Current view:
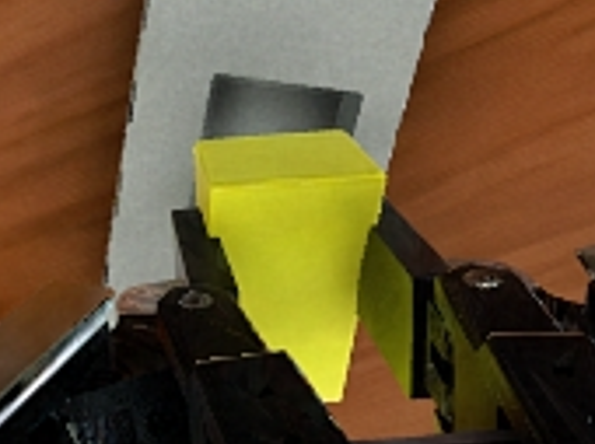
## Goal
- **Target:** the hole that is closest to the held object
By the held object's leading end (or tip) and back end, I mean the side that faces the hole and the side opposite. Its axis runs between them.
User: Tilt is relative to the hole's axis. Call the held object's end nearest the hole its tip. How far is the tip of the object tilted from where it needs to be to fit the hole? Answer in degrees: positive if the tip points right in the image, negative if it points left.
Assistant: -5.8°

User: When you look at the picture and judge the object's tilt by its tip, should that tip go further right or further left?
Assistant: The tip should go further right.

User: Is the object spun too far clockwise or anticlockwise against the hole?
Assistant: anticlockwise

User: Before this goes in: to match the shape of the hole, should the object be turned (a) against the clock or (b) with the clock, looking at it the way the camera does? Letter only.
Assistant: b

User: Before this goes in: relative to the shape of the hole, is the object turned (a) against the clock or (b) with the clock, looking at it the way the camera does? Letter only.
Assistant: a

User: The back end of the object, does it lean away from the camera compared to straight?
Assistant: No

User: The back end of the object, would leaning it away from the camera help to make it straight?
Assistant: Yes
